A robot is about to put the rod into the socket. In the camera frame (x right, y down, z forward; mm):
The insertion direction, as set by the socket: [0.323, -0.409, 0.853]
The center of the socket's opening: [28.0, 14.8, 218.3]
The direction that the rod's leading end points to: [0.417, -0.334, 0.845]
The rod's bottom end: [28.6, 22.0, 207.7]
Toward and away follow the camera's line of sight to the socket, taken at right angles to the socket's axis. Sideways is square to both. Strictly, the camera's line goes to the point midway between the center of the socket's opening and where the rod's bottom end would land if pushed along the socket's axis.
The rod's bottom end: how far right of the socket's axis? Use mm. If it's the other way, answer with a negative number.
5
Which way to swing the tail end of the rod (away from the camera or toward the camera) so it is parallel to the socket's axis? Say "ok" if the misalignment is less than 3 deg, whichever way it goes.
ok
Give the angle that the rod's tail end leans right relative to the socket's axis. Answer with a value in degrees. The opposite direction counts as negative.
-7
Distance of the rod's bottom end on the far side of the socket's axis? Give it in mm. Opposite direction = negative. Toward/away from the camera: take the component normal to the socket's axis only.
1
